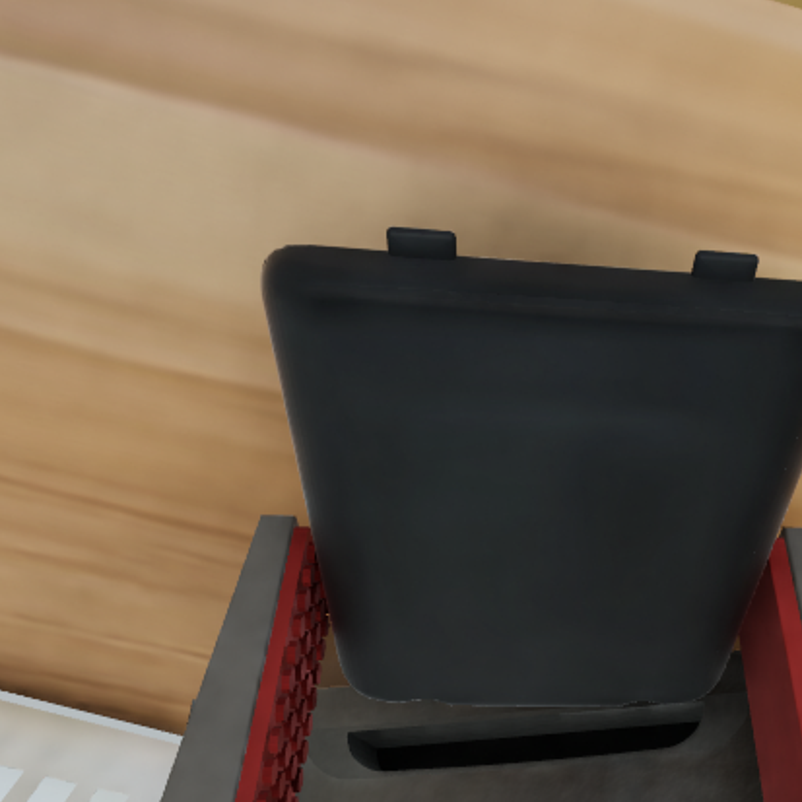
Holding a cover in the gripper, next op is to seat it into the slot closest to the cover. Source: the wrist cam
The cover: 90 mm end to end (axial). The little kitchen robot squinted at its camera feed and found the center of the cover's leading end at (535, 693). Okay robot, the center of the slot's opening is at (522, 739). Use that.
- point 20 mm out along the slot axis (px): (493, 712)
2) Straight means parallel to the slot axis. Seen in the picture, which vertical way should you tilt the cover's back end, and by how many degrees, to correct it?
Down, 13.6°
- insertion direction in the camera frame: [0.13, 0.51, 0.85]
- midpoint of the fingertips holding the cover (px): (544, 539)
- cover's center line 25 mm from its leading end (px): (543, 613)
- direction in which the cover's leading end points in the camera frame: [-0.12, 0.70, 0.71]
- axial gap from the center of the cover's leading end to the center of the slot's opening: 10 mm
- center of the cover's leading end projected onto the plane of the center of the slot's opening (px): (546, 707)
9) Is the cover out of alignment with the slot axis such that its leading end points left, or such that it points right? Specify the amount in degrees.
14.5 deg left
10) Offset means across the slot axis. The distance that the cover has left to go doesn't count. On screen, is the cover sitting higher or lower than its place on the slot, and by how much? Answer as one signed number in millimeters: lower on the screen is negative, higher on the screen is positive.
+6 mm
